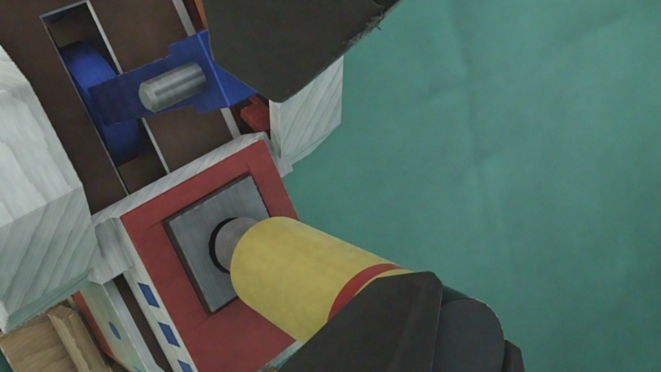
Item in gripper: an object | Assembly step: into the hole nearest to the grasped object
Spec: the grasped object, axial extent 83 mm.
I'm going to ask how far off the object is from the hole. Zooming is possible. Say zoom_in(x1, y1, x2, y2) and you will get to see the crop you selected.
zoom_in(170, 130, 400, 360)
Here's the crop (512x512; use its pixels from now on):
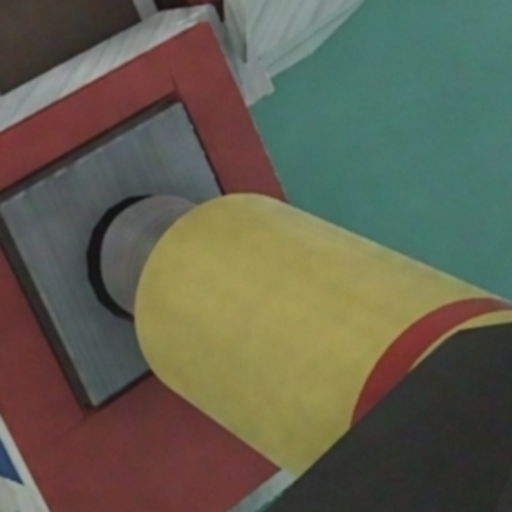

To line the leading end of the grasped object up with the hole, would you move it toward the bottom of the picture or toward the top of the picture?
Down

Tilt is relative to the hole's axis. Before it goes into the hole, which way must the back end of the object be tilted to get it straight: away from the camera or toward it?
The back end must be tilted 3° away from the camera.

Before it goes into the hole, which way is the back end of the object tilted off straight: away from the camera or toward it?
The back end is tilted 3° toward the camera.

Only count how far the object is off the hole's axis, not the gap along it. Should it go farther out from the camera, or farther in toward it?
Farther out from the camera, 1.6 mm.

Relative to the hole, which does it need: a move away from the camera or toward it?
away

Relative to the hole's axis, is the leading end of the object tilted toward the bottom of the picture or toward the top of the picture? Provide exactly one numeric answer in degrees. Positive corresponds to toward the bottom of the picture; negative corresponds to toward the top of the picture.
-11

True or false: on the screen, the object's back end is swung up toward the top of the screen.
False
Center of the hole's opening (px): (143, 258)
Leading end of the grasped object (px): (148, 250)
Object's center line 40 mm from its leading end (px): (325, 351)
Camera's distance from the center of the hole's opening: 19.0 cm
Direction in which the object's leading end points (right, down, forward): [-0.52, -0.17, 0.84]
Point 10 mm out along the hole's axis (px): (187, 263)
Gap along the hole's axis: 0.37 cm
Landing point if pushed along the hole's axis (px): (132, 248)
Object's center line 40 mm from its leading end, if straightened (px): (356, 271)
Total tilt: 11 deg
